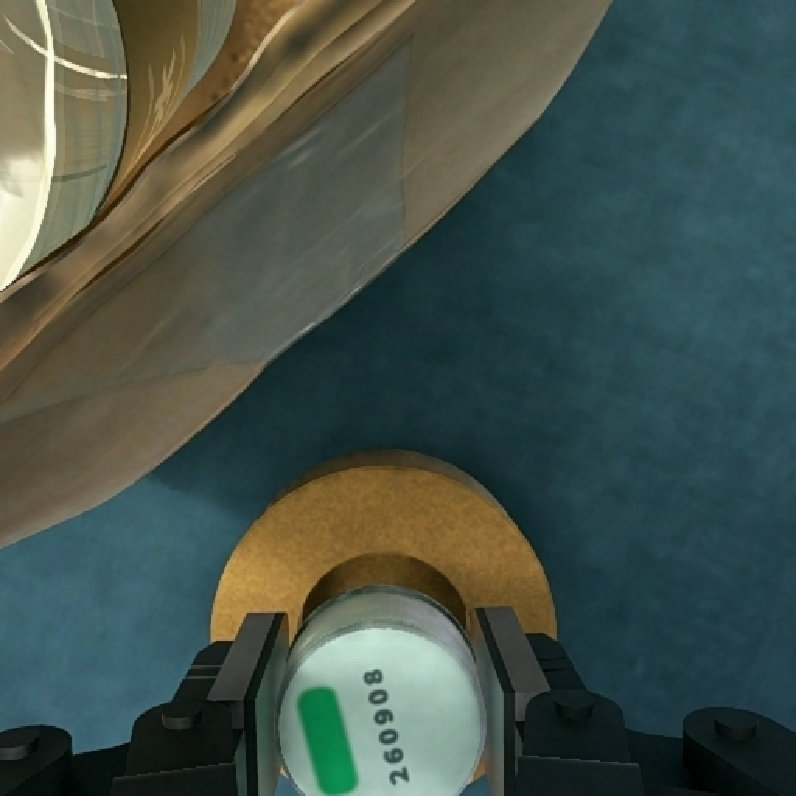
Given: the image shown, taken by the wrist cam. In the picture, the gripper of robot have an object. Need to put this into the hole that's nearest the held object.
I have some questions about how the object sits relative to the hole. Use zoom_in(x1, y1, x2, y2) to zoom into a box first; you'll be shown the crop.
zoom_in(170, 326, 640, 796)
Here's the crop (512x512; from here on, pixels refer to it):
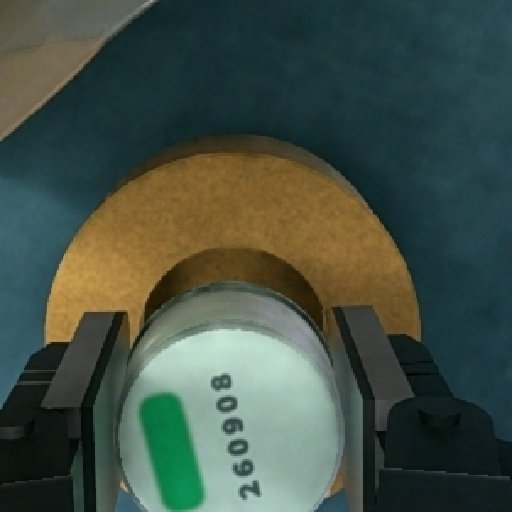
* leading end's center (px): (230, 385)
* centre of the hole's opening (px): (233, 340)
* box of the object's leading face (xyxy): [124, 280, 335, 489]
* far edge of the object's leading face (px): (227, 489)
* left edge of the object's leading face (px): (124, 383)
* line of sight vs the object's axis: 20°
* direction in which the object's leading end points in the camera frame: [-0.01, -0.04, 1.00]
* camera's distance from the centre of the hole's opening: 18.8 cm
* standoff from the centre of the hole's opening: 30 mm
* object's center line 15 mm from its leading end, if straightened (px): (229, 424)
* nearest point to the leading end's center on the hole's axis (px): (231, 402)
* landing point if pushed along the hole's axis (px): (231, 325)

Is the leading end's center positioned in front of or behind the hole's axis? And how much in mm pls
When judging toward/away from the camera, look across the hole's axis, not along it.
in front, 3 mm

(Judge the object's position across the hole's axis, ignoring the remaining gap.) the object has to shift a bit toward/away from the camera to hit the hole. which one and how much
away, 3 mm
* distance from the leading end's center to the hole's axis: 3 mm
